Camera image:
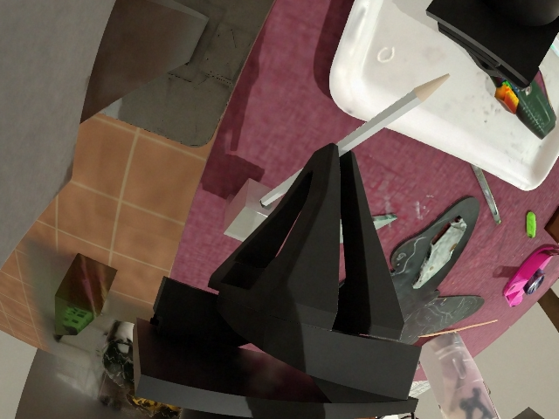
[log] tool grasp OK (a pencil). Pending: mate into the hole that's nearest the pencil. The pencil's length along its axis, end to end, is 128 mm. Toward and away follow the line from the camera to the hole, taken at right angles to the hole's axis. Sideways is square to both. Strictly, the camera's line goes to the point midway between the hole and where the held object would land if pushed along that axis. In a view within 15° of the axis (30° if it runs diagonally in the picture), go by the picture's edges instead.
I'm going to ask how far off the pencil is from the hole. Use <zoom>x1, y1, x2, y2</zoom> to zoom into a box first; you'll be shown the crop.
<zoom>200, 150, 300, 250</zoom>
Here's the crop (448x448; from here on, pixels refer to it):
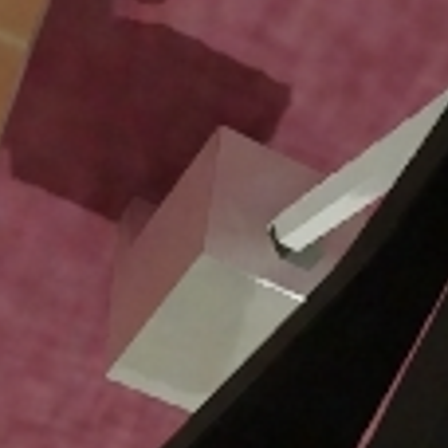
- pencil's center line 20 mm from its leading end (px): [367, 176]
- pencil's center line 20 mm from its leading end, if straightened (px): [371, 137]

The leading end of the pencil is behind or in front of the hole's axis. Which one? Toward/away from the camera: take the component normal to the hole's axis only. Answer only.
in front

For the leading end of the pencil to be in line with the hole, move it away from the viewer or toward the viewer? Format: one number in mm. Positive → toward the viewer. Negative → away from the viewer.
-8.1
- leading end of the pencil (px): [292, 229]
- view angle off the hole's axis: 51°

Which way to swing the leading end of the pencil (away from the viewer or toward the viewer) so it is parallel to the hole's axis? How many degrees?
17° toward
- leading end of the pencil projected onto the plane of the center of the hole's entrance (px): [265, 261]
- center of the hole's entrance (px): [296, 241]
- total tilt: 19°
